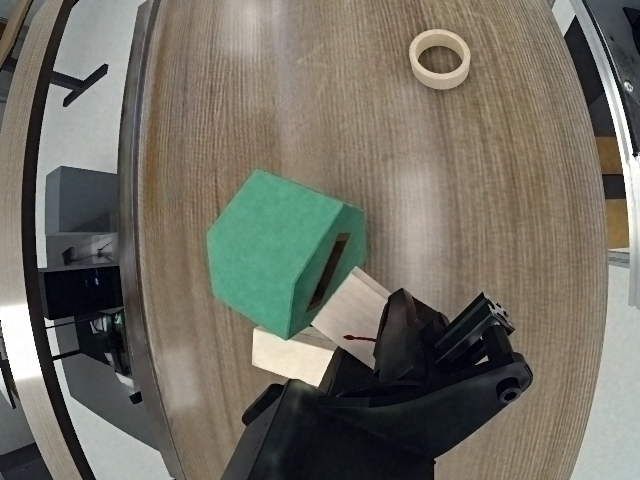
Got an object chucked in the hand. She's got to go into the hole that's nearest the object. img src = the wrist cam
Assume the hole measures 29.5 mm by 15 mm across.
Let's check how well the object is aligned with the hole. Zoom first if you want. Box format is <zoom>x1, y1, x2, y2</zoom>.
<zoom>240, 180, 410, 350</zoom>
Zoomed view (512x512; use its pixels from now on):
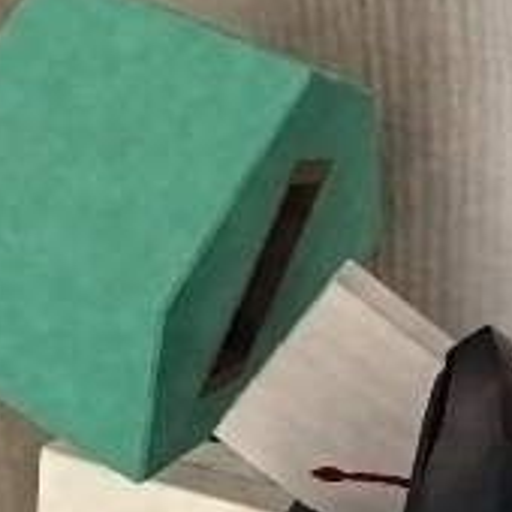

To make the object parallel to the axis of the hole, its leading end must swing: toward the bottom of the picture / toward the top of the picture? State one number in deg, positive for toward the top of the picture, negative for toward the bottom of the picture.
-11

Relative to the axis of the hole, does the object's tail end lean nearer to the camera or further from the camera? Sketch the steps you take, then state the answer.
If it were straight, the object would be seen about 78° from end-on
It's seen about 92° from end-on
Its tail end leans 92 - 78 = 14° further from the camera, so its leading end points nearer to the camera
Answer: Further

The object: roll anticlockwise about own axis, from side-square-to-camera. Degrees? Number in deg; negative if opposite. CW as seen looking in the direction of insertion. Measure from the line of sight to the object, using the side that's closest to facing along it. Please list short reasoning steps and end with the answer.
Across its leading end, its midline runs from [222, 416] to [342, 267]
Square to the camera, that would run from [217, 425] to [343, 264]
So it's rolled about 21° anticlockwise
Answer: 21

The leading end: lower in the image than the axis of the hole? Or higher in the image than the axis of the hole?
Lower

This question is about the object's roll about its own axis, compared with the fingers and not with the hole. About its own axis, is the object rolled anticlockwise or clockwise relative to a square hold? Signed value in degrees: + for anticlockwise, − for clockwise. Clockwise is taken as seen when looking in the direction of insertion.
-11
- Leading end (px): [280, 344]
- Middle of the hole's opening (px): [266, 277]
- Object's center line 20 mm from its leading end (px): [392, 430]
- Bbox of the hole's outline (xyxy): [208, 181, 321, 378]
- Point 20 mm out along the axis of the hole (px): [393, 340]
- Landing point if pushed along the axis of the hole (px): [242, 325]
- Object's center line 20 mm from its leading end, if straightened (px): [408, 409]
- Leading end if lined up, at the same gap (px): [305, 296]
